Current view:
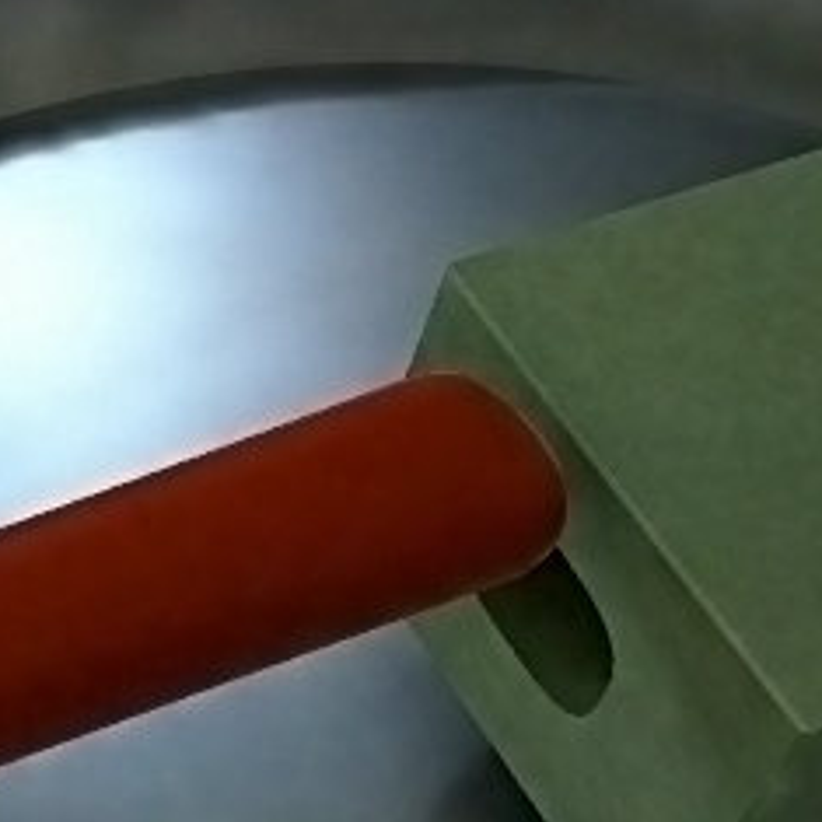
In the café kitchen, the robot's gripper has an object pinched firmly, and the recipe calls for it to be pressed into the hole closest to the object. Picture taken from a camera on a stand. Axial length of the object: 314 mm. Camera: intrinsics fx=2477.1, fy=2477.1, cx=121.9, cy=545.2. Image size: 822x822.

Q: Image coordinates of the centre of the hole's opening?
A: x=529, y=592
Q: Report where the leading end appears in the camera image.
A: x=530, y=451
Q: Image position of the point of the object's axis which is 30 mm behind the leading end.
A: x=178, y=580
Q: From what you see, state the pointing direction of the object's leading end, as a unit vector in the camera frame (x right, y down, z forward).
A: [0.86, -0.31, 0.42]
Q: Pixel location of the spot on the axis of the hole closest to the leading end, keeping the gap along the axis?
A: x=475, y=612
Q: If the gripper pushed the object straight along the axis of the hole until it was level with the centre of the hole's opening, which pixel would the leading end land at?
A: x=587, y=431
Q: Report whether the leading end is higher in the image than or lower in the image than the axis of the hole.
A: higher
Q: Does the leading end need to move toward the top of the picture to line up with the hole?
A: no
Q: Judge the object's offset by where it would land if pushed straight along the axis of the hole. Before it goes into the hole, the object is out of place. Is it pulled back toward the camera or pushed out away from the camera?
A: Pulled back
